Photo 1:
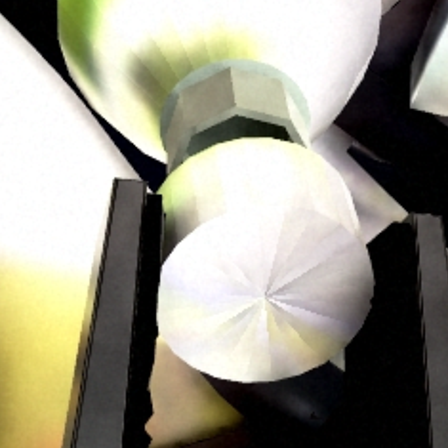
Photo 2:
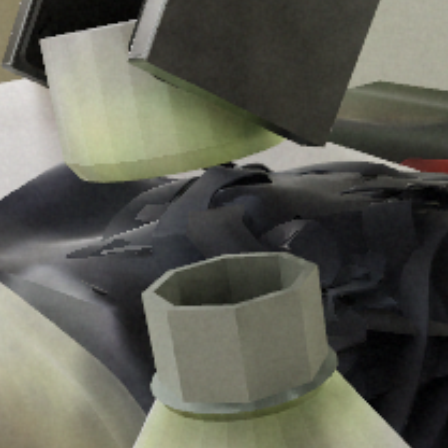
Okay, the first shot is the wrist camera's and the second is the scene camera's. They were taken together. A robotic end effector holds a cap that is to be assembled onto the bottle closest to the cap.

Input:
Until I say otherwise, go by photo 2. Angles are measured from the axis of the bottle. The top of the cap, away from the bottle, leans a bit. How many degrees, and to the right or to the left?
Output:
2° to the left
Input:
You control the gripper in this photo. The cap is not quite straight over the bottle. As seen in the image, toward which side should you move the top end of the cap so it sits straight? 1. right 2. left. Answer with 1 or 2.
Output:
1
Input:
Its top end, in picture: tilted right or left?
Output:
left
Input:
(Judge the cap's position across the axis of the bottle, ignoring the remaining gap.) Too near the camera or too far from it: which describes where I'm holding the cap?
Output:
Too near the camera.
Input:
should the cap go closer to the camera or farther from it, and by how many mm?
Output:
farther from the camera, 3 mm
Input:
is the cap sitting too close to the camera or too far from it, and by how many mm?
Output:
too close to the camera, 3 mm
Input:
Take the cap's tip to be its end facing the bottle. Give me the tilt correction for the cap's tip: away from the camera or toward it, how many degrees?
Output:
Away from the camera, 2°
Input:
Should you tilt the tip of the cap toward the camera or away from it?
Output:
away
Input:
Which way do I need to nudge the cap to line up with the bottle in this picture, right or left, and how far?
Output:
Right, 3 mm
